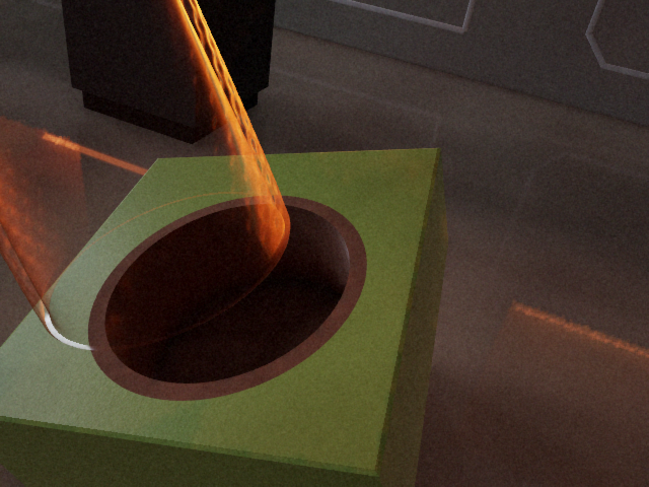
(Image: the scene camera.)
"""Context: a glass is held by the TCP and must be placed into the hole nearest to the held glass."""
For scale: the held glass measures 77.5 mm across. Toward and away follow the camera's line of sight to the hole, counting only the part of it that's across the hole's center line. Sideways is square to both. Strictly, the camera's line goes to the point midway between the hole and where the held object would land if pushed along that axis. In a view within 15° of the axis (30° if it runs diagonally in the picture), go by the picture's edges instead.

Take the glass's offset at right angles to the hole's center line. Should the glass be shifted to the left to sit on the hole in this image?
No
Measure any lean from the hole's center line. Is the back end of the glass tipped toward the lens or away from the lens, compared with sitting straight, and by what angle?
Away from the lens, 6°
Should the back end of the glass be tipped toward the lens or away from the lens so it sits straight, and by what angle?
Toward the lens, 6°
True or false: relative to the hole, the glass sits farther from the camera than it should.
True
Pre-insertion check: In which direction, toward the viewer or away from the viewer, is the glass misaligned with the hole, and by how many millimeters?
Away from the viewer, 6.6 mm
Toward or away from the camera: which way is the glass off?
Away from the camera
